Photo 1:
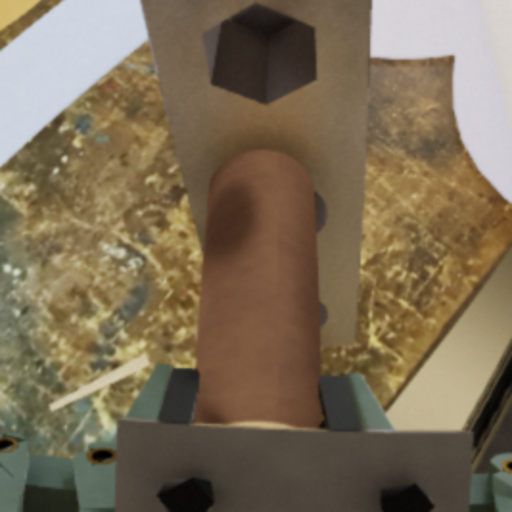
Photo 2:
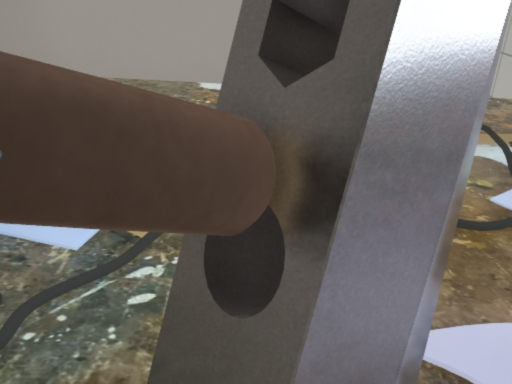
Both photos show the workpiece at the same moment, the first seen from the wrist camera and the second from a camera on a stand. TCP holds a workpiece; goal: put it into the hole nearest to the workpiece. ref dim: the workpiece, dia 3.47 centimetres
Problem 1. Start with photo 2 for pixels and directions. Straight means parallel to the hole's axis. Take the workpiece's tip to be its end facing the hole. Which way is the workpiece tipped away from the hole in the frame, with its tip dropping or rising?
rising
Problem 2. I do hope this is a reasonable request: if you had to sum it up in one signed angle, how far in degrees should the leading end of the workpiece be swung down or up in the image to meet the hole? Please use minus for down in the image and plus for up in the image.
-2°
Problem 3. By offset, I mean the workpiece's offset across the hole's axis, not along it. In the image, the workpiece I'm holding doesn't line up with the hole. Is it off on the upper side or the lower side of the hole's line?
upper
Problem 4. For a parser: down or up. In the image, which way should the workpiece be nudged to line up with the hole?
down
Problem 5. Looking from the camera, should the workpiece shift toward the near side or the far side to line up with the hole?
Far side
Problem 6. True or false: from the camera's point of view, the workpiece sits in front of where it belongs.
True
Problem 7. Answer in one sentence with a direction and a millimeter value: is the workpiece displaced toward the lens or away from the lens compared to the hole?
It is displaced 1 mm toward the lens.
